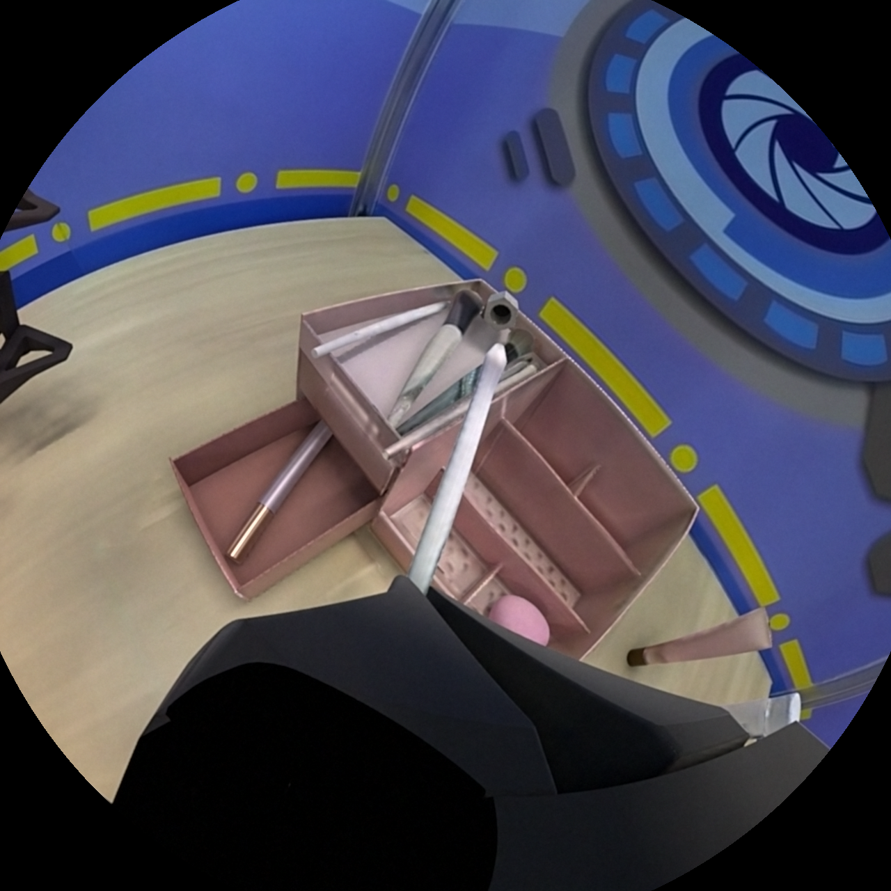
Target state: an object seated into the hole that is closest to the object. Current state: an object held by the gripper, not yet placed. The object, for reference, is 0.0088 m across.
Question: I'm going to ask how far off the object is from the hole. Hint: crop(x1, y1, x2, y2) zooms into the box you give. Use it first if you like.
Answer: crop(410, 250, 580, 420)
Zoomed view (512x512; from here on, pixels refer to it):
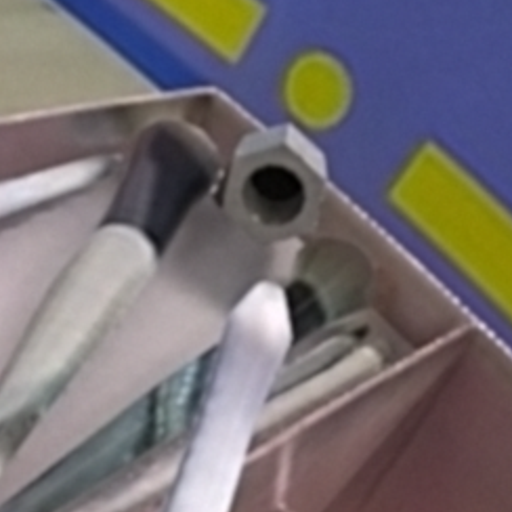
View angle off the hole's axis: 10°
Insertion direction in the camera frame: [0.18, -0.52, 0.83]

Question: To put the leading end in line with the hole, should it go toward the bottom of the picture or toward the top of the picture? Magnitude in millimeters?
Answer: Down, 3 mm

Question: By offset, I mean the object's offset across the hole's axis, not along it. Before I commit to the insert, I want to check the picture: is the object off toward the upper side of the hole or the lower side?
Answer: It's off toward the upper side in the picture.

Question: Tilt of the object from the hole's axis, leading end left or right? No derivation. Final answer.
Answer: Right

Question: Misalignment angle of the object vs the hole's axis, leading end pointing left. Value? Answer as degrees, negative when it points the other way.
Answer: -9

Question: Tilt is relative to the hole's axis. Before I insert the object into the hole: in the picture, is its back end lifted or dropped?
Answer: Dropped
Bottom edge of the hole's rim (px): (272, 226)
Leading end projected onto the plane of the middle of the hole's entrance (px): (284, 184)

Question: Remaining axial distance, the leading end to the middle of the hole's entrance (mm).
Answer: Unclear when looking along the axis: about 88 to 112 mm. A look from the side would settle it.
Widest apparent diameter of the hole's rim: 65 px
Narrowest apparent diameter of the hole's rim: 61 px
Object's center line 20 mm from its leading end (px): (233, 400)
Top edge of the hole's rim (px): (275, 163)
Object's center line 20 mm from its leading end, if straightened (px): (262, 337)
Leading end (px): (269, 293)
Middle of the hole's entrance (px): (273, 195)
